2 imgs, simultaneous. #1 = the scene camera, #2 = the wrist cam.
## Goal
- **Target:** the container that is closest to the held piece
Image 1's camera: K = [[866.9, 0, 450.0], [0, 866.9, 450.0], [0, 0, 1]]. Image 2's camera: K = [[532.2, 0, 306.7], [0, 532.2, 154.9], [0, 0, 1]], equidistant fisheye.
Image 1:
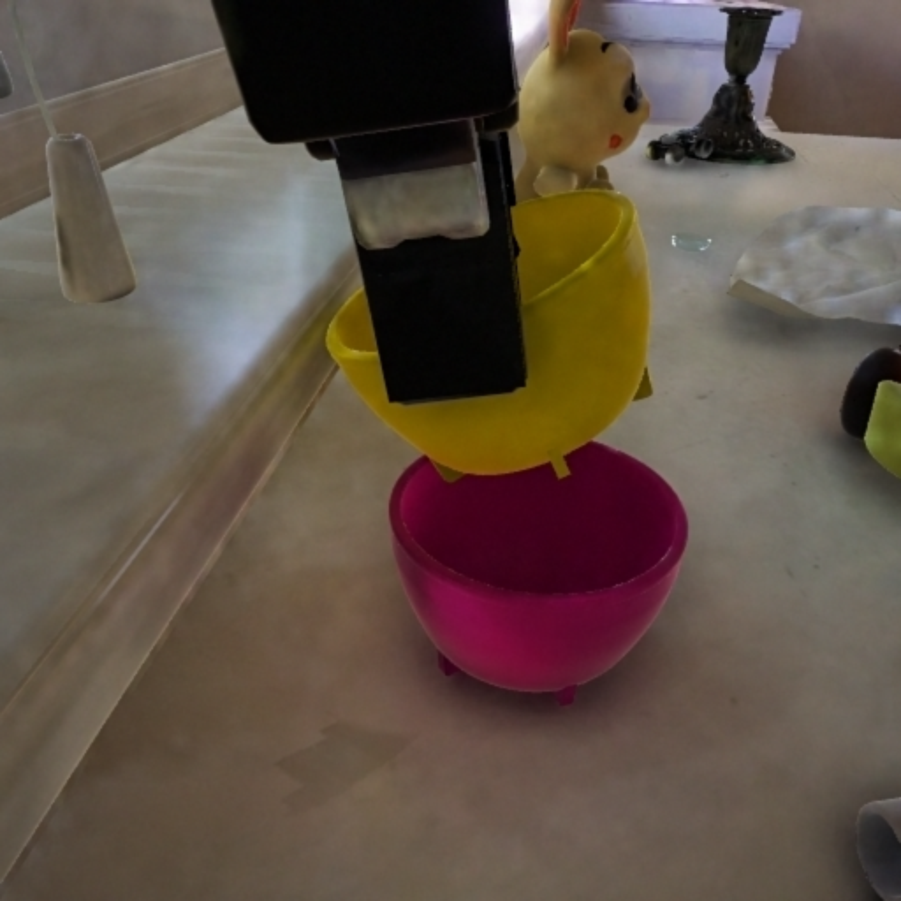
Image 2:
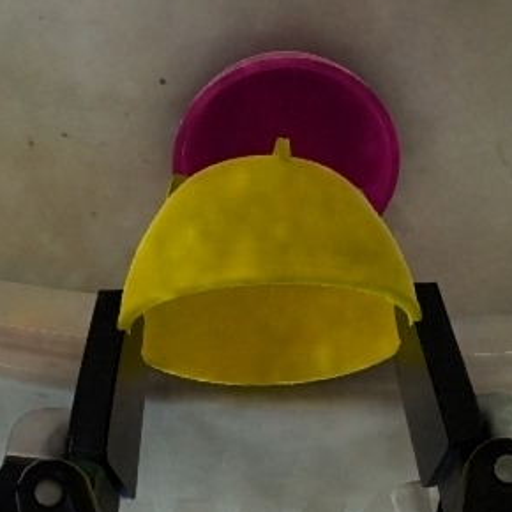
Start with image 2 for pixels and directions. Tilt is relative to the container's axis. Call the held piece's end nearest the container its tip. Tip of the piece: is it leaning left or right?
Right.
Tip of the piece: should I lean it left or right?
Left.
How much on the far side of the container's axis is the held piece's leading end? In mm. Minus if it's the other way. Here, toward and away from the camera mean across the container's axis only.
0
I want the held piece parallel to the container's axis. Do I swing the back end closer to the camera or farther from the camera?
closer
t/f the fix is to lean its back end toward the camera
true
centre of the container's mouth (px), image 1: [537, 503]
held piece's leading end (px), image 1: [541, 422]
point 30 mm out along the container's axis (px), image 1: [550, 366]
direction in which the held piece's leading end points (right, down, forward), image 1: [0.41, 0.79, 0.46]
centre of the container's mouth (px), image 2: [287, 172]
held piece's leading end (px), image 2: [264, 201]
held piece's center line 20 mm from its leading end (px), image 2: [267, 280]
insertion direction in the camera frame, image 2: [-0.10, -0.41, 0.91]
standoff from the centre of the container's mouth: 15 mm
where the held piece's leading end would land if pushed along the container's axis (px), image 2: [263, 173]
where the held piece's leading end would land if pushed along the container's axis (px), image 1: [536, 485]
